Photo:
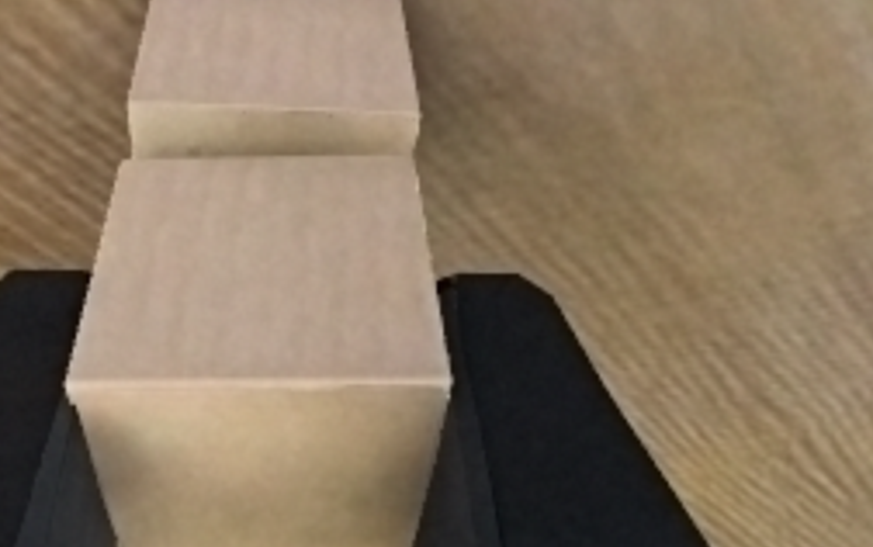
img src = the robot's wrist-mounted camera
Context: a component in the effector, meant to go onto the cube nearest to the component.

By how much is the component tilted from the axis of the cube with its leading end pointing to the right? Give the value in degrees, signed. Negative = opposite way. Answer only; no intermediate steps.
0

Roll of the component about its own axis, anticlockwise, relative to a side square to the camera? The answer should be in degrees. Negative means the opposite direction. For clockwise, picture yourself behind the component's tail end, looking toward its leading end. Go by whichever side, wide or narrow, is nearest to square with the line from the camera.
3

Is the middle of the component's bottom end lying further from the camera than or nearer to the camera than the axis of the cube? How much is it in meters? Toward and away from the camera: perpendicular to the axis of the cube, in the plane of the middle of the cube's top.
0.0018 m further

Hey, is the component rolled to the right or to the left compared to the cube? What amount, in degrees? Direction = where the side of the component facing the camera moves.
4 degrees left

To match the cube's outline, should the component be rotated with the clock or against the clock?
with

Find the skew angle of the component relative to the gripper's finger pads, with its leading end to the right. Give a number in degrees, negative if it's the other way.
0

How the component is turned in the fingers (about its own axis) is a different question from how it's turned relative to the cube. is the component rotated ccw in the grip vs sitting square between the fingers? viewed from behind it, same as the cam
yes

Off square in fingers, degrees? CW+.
-2°

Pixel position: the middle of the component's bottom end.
[271, 257]

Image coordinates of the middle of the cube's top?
[270, 219]

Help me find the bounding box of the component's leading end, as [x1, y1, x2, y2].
[119, 149, 413, 343]

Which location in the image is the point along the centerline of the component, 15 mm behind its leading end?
[268, 363]

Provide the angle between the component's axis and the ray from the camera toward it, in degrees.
44

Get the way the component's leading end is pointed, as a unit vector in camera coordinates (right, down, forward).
[0.00, -0.73, 0.69]

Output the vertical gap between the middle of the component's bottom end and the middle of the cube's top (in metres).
0.0043

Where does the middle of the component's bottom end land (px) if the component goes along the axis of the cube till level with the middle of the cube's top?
[272, 231]

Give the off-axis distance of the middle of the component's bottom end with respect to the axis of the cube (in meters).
0.0019
